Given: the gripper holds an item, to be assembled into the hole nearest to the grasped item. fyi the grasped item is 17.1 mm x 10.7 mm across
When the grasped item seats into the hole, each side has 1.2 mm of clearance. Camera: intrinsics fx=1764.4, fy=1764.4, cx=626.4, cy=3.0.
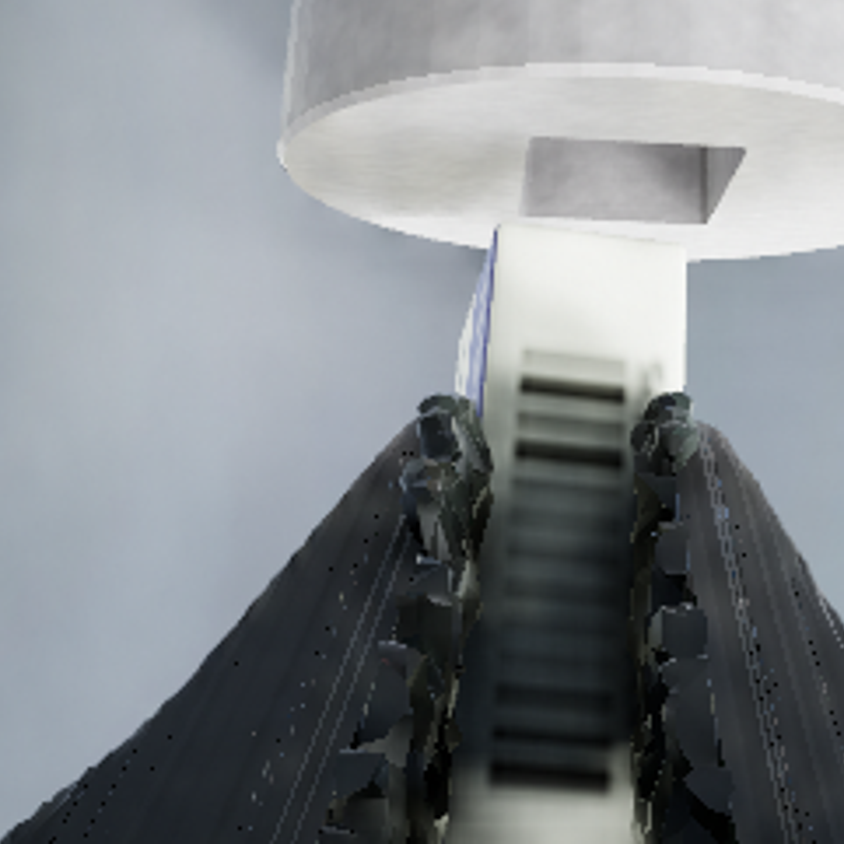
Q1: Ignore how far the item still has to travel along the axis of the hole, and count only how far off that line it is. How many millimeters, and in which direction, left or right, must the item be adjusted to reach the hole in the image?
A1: 3.3 mm, right
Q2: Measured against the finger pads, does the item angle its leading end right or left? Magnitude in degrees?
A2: 0 deg
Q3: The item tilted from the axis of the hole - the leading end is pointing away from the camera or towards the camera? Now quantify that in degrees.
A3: Away, 13 deg
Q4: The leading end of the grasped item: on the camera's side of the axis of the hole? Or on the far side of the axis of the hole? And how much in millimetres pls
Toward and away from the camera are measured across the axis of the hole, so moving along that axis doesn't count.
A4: Camera's side, 6.6 mm
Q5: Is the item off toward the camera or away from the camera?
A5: toward the camera
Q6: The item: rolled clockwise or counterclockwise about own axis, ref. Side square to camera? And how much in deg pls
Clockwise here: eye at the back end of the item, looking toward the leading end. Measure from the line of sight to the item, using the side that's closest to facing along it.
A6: Clockwise, 8 deg
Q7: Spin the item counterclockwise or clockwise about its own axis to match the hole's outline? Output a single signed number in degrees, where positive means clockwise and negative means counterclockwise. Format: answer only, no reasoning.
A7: -6
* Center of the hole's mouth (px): (625, 184)
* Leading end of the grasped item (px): (567, 291)
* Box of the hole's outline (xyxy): [518, 135, 749, 225]
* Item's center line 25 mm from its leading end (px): (538, 744)
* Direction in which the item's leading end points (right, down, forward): [0.04, -0.83, 0.55]
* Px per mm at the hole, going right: 15.6
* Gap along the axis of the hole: 8.4 mm
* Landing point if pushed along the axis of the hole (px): (573, 153)
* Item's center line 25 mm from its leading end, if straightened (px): (548, 753)
